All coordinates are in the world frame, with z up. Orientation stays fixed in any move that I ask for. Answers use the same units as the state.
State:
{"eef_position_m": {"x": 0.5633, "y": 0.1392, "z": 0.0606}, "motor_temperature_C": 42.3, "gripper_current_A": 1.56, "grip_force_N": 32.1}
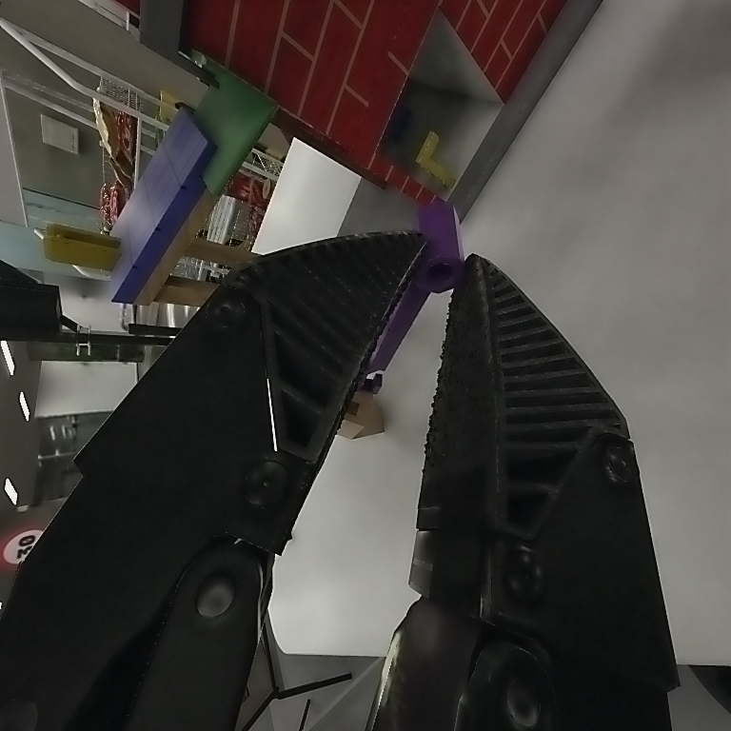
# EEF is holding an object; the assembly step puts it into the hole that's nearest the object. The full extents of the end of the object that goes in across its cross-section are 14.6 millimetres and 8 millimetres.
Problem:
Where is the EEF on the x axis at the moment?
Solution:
0.5633
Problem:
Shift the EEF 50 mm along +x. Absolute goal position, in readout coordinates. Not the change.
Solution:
{"x": 0.6133, "y": 0.1392, "z": 0.0606}
